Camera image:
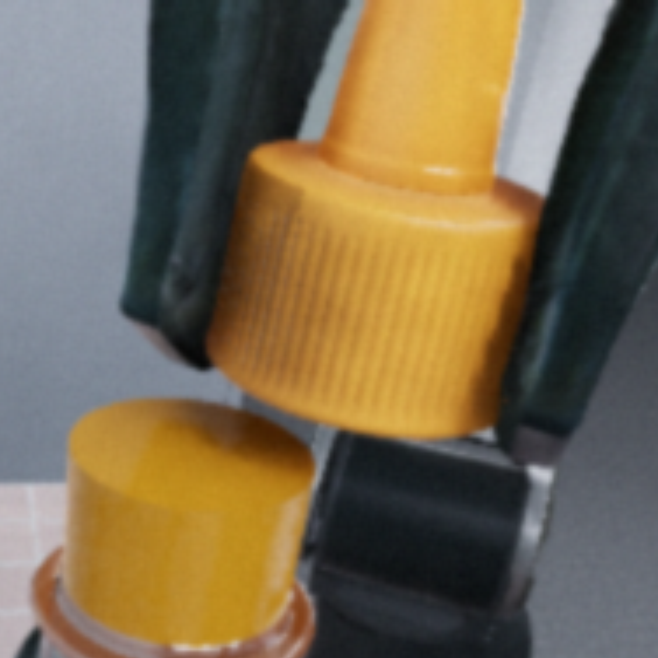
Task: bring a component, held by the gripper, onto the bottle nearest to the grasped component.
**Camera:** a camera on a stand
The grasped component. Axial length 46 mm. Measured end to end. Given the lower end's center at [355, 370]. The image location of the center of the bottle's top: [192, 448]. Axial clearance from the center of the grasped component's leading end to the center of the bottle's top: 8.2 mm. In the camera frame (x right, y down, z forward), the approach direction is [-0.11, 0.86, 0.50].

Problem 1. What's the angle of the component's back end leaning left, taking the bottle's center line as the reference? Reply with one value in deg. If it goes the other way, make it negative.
-2

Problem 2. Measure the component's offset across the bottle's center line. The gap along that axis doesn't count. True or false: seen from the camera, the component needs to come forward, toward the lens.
True

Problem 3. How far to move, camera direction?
8 mm toward the camera.

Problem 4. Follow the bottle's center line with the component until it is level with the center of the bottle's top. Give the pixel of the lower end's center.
[340, 441]
